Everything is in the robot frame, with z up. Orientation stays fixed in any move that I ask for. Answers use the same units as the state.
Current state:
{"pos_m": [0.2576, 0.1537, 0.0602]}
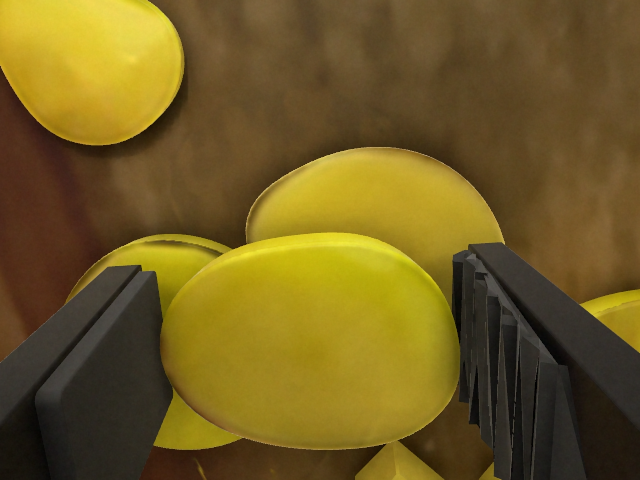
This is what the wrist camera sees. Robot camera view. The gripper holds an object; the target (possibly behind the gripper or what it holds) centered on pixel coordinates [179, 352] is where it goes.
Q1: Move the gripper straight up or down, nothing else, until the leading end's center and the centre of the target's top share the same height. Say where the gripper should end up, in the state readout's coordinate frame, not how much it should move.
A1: [0.2576, 0.1537, 0.0402]
